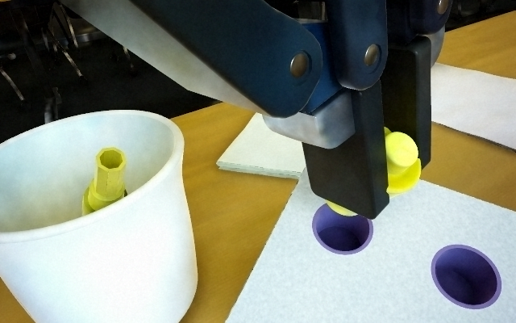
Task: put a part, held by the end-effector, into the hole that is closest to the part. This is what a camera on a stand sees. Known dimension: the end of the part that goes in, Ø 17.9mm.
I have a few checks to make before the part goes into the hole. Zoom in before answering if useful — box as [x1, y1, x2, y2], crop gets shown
[270, 100, 460, 290]
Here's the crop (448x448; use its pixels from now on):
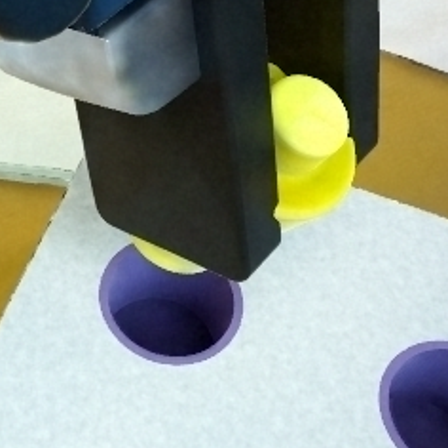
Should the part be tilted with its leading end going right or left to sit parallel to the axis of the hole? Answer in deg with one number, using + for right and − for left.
20
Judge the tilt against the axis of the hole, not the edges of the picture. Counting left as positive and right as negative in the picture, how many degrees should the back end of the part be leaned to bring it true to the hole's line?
20°
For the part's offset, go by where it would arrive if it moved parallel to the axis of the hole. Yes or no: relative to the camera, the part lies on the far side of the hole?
Yes
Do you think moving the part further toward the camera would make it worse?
No
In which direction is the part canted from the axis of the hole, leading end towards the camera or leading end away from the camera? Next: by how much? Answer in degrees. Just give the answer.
5° away
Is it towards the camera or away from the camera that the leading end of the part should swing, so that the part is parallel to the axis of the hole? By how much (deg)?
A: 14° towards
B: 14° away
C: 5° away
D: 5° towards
D
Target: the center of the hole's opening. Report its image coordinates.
[170, 297]
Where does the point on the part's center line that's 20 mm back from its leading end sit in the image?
[252, 157]
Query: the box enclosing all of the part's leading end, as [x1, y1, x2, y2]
[121, 160, 231, 274]
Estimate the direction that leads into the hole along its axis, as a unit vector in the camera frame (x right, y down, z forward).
[0.06, 0.58, 0.81]
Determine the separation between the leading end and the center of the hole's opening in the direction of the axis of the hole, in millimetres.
21.8
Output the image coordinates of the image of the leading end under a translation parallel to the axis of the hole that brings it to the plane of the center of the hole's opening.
[160, 291]
